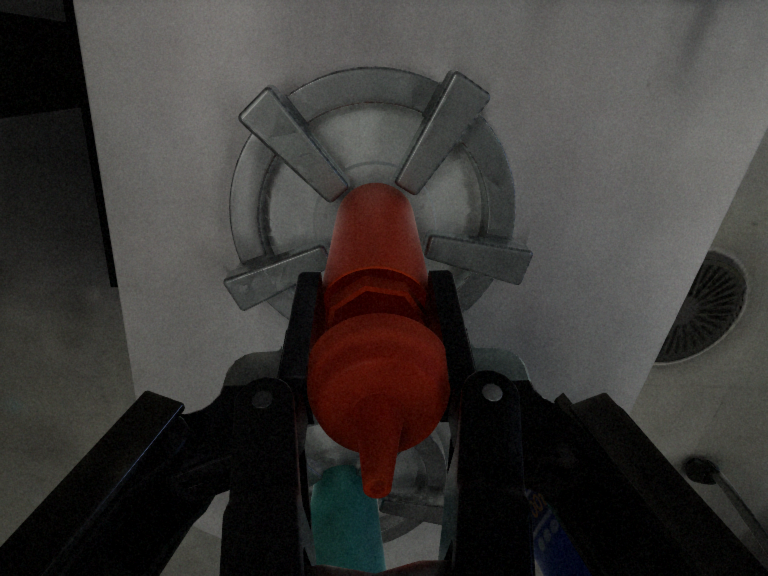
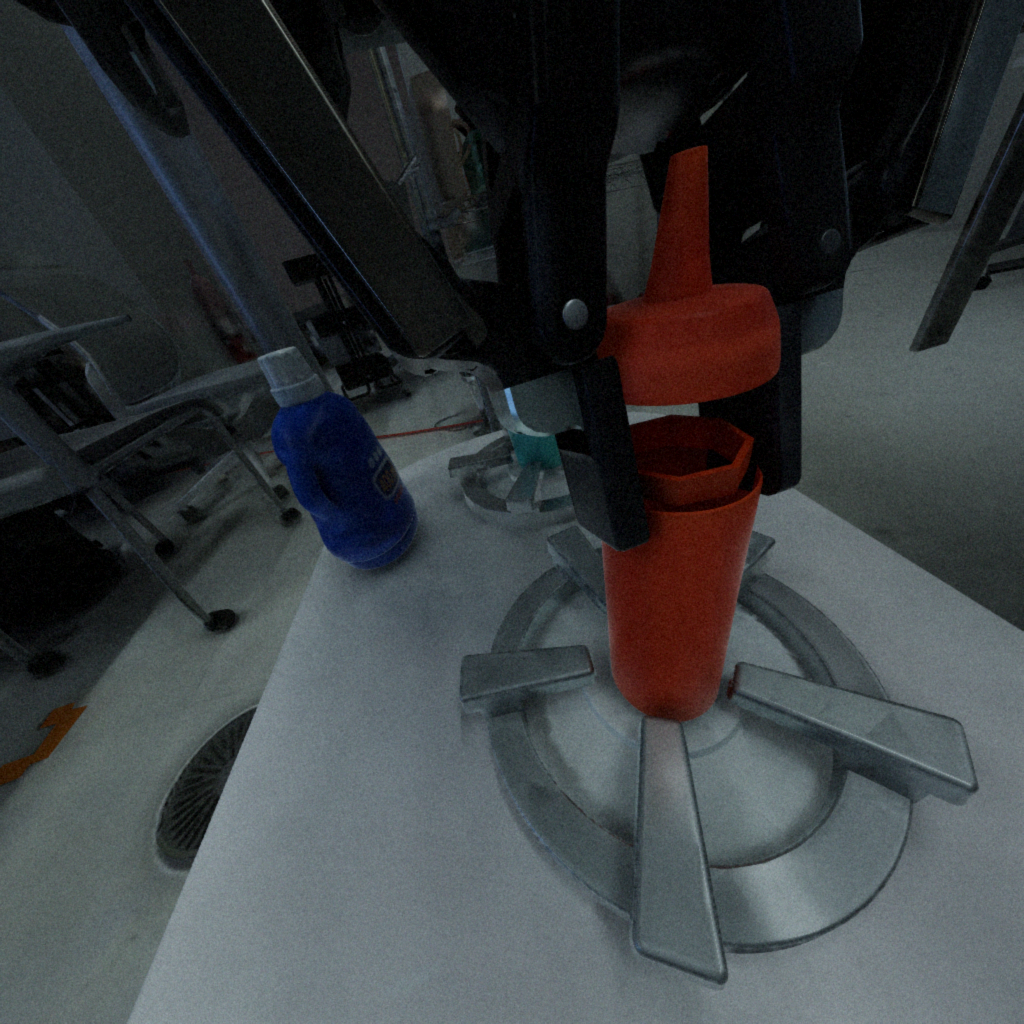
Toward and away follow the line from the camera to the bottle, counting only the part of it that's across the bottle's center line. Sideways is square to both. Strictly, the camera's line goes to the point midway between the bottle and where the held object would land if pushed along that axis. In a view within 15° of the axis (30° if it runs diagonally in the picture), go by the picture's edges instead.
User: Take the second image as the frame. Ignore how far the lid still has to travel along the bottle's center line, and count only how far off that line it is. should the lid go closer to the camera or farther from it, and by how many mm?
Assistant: closer to the camera, 2.1 mm
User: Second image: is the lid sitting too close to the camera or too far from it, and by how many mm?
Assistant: too far from the camera, 2.1 mm
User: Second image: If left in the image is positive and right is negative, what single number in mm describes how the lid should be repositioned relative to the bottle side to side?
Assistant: -1.6 mm
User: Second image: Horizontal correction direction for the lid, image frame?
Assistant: right
